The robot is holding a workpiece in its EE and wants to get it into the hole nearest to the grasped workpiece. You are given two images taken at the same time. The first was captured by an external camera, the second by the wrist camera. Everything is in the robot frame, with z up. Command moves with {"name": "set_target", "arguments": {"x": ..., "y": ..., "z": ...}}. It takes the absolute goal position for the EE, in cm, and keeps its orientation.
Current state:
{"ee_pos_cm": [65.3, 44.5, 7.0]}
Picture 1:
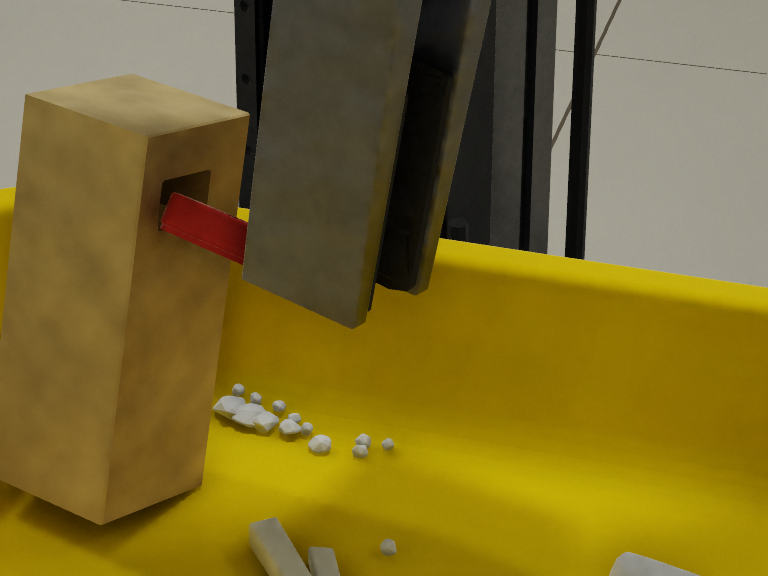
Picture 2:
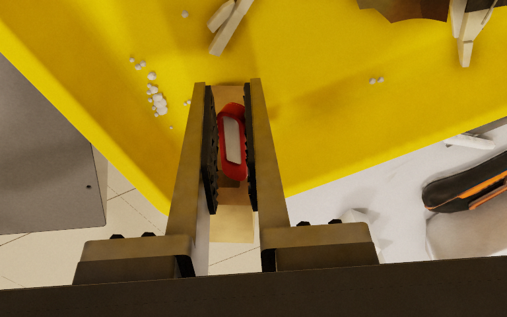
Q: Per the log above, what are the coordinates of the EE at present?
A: [65.3, 44.5, 7.0]
